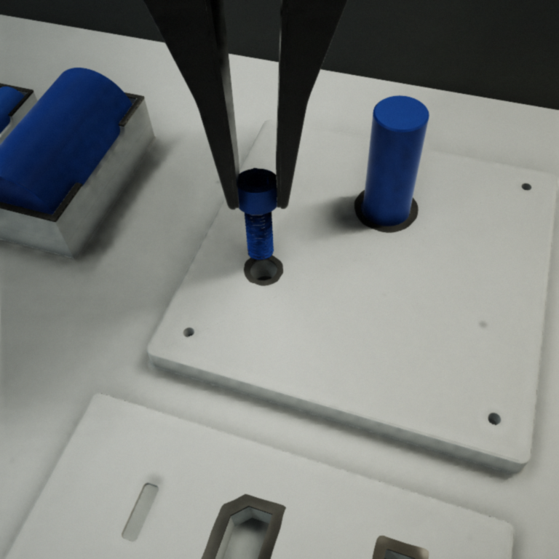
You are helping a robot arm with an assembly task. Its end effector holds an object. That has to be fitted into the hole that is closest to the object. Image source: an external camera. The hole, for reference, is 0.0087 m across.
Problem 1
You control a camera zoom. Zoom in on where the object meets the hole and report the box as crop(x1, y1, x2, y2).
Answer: crop(170, 160, 310, 300)
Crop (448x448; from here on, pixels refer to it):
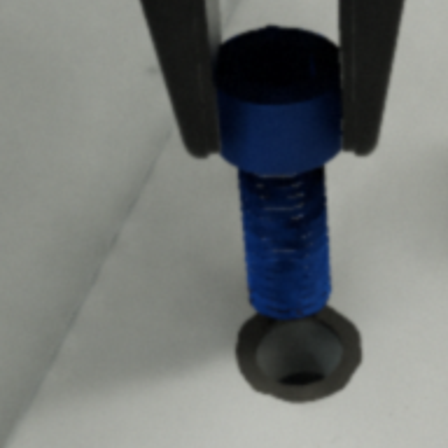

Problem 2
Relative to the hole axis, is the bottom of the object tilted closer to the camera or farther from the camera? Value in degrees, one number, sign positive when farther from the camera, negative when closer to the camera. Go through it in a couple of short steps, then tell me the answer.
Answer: Bottom at [290, 297]
20 mm back along its center line: [282, 136]
If it were straight, that would be at [276, 163]
The difference has a component of 29.6 px farther from the camera
At about 7.98 px/mm, that's 29.6 / 7.98 = 3.7 mm
Its top leans asin(3.7 / 20) = 11° that way, so its bottom points closer to the camera
So: -11

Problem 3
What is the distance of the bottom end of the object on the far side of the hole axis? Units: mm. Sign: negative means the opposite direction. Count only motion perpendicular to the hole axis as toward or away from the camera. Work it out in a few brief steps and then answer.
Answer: Bottom at [290, 297], hole at [298, 350]
Gap along the axis ≈ 3.2 mm
Pushed straight in, it lands at [292, 316]
Its miss has a component of 34.6 px farther from the camera
Scale that way ≈ 7.85 px/mm
Offset = 34.6 / 7.85 = 4.4 mm
So: 4.4

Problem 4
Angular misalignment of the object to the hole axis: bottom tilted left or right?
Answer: Left
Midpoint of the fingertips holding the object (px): [290, 151]
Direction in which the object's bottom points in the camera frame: [0.02, 0.72, 0.69]
